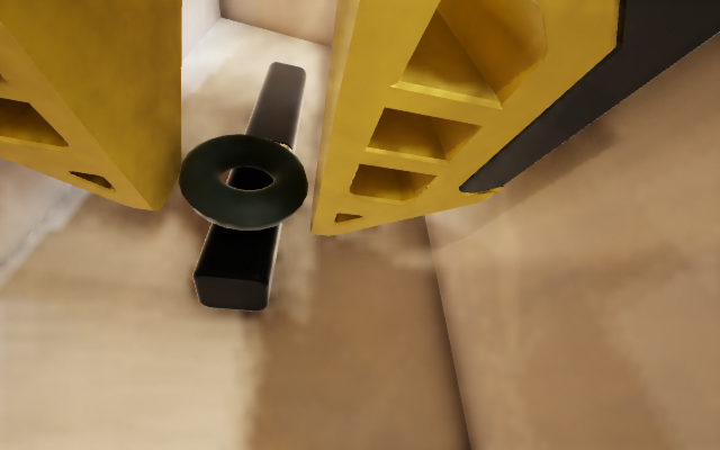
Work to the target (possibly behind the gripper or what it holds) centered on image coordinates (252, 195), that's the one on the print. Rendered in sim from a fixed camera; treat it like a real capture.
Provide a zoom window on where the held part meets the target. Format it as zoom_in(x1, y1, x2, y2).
zoom_in(80, 50, 420, 390)
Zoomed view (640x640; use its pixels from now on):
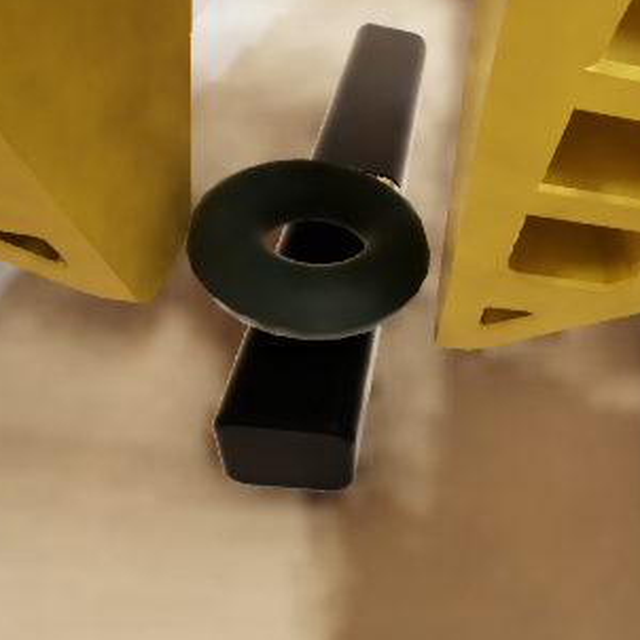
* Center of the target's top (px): [324, 273]
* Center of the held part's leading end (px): [315, 264]
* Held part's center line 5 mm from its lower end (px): [314, 230]
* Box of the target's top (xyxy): [211, 162, 398, 431]
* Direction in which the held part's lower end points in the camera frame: [-0.23, 0.68, 0.70]
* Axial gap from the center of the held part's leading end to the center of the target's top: 4.6 mm
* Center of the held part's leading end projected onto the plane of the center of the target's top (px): [316, 291]
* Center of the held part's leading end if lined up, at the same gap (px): [324, 246]
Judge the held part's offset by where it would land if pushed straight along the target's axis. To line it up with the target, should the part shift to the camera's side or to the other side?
the other side
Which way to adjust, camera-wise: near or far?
Far.
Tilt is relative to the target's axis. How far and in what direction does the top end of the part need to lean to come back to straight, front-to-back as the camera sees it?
2° toward the camera
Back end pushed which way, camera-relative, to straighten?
Toward the camera.
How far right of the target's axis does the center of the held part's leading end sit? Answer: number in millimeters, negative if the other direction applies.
-1.0
